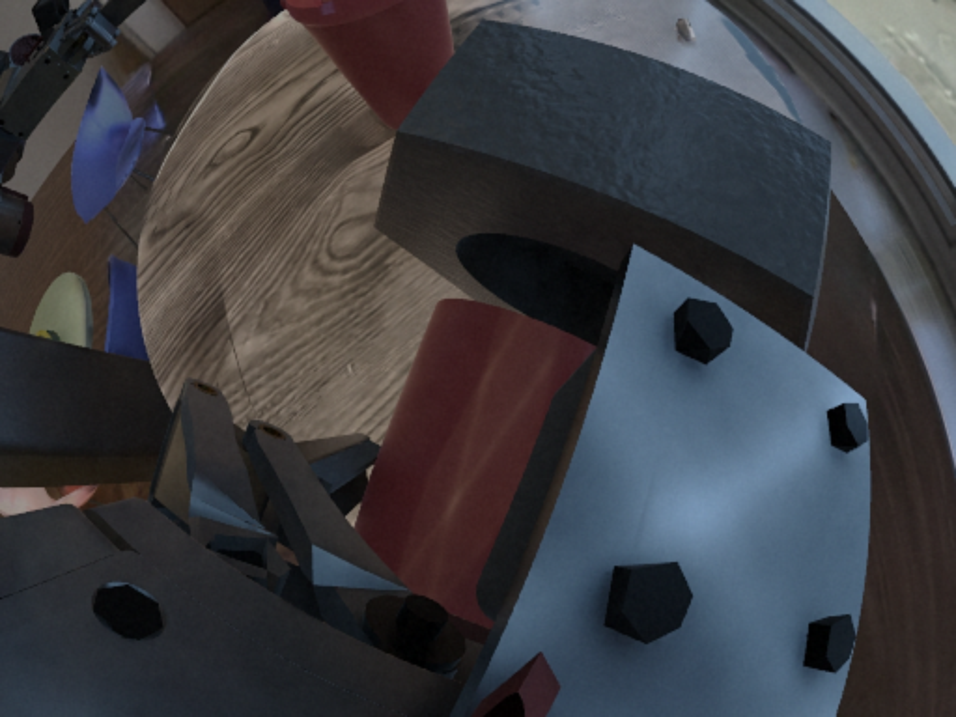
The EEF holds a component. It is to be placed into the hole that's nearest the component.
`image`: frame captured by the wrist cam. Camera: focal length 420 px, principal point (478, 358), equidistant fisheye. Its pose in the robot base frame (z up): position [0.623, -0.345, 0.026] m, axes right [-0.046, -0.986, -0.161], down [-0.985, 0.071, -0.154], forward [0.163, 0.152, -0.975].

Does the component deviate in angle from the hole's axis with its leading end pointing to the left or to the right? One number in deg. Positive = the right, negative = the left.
-1

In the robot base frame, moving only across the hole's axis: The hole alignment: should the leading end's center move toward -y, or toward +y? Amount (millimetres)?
-y, 0.5 mm

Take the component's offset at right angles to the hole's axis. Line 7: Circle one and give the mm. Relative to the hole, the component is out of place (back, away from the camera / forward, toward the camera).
Back, away from the camera, 6.5 mm

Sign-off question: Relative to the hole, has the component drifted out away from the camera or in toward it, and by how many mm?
Out away from the camera, 6.5 mm

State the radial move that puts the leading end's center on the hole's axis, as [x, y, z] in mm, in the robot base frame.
[-0.3, -0.5, 6.5]

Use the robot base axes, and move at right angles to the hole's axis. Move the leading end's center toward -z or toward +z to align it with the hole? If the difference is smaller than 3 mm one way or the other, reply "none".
+z

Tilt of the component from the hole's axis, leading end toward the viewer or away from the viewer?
away

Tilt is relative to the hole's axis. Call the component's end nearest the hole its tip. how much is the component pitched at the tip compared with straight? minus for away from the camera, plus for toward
-3°

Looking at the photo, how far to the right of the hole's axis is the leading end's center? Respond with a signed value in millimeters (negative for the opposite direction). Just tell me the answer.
-0.3

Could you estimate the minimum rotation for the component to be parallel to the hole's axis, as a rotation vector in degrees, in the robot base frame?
[-2, -3, -1]

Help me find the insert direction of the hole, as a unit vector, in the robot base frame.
[0.87, -0.49, 0.00]
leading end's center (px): (552, 363)
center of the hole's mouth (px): (577, 310)
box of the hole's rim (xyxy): [455, 233, 707, 370]
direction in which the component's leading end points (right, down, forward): [0.43, -0.89, 0.13]
